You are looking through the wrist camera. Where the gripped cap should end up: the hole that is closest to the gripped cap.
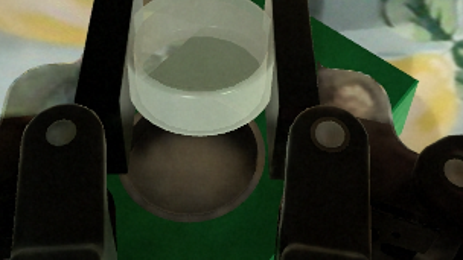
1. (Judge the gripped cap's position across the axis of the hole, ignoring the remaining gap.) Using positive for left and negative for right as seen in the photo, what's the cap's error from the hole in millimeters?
-2.6 mm
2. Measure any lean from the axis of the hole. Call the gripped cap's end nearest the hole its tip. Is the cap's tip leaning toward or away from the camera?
It's leaning toward the camera.
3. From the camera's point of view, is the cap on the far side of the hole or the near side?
The near side
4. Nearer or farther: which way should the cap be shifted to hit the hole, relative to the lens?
Farther
